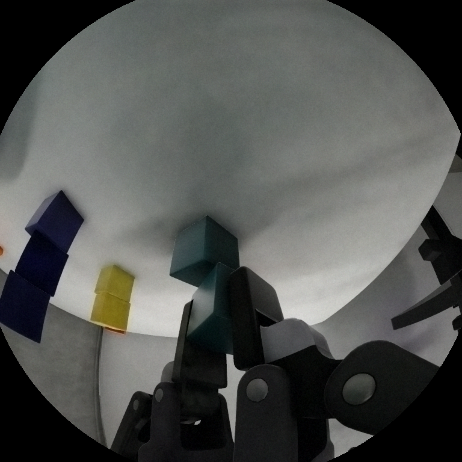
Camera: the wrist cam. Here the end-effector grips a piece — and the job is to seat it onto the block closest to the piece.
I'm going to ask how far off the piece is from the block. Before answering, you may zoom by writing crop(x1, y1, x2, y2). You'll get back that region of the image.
crop(130, 180, 330, 380)
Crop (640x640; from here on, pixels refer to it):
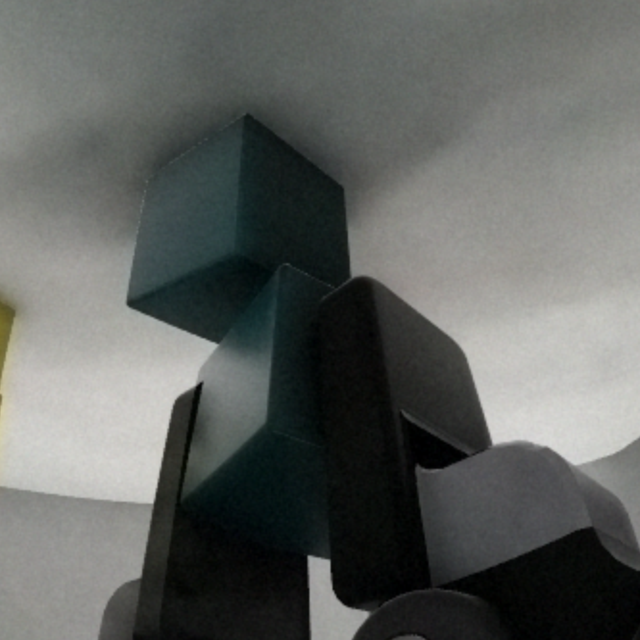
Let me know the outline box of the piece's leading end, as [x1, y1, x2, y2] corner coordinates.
[197, 258, 438, 425]
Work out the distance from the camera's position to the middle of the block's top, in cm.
8.5 cm
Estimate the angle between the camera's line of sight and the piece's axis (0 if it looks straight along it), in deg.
47 degrees
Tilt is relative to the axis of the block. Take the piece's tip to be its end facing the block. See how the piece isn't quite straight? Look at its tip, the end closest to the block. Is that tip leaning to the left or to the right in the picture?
Right
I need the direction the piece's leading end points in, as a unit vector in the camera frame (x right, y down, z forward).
[-0.01, -0.45, 0.89]
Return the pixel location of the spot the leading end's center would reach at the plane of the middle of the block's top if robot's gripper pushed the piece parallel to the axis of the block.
(312, 311)
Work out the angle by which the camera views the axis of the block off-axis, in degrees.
65 degrees
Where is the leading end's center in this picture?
(314, 355)
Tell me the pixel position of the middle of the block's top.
(239, 313)
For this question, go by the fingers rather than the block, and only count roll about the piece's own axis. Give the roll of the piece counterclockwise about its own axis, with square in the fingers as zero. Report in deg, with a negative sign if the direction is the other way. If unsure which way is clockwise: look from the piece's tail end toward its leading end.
15
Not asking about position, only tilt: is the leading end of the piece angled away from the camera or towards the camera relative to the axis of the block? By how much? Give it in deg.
Away, 23 degrees
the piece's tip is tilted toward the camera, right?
no
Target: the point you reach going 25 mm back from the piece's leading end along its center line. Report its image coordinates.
(313, 508)
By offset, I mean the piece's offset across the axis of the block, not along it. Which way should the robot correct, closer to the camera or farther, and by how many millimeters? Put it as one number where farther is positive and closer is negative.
+1.2 mm
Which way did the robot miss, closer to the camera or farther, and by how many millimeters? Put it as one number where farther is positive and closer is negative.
-1.2 mm
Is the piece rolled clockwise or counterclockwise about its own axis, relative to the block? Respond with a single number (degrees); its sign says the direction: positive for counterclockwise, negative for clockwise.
18
